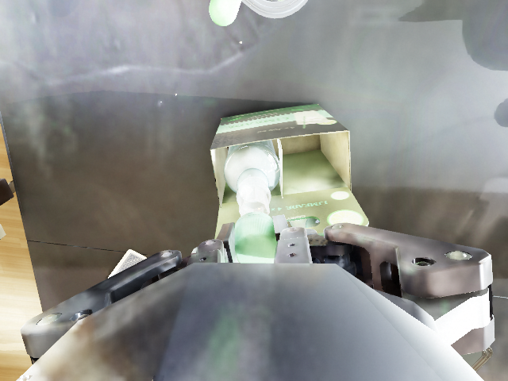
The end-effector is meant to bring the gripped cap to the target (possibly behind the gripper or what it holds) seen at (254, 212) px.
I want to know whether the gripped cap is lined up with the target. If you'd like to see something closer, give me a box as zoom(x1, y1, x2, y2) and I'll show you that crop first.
zoom(210, 160, 310, 260)
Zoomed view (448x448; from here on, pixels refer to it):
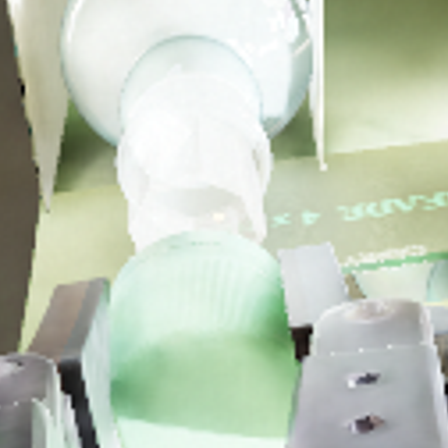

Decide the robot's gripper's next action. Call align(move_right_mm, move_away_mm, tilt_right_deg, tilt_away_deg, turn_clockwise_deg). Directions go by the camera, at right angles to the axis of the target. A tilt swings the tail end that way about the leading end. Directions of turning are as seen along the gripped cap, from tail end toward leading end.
align(0.1, -0.1, -1, 0, 0)

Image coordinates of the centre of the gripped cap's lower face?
[200, 306]

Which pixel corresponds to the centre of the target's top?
[197, 231]

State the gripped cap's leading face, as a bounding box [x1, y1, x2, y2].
[109, 229, 290, 378]

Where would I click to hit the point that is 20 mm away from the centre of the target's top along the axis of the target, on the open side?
[201, 309]

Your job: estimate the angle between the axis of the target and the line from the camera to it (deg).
32

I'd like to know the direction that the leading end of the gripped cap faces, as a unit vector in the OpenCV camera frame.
[-0.05, -0.46, 0.89]

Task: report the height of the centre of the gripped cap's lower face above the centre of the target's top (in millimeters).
19.1

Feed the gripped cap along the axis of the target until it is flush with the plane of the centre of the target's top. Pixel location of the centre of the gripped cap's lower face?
[196, 232]
